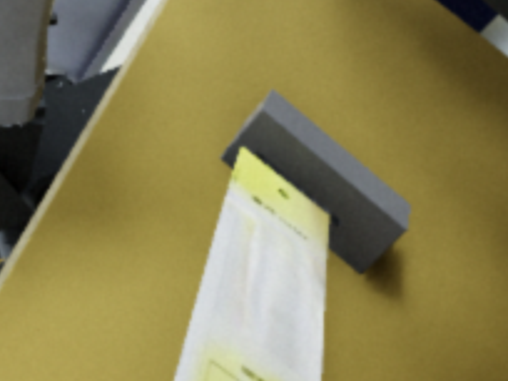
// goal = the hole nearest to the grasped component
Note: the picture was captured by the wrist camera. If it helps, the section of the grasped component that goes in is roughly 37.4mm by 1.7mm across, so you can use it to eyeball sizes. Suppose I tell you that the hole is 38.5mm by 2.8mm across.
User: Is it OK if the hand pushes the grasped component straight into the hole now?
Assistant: Not yet. Tilt the grasped component's rear end 4.9 deg left and 2.5 deg farther from the camera, pivoting on its leading end. Shift the grasped component 4.6 mm right and 5.8 mm farther from the camera. Then push it straight in.
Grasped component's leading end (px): (285, 182)
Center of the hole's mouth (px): (297, 189)
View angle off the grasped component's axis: 19.8 deg
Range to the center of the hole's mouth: 37.1 cm
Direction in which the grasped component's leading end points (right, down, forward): [0.15, -0.48, 0.86]
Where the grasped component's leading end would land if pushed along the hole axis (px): (290, 169)
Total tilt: 5.4 deg
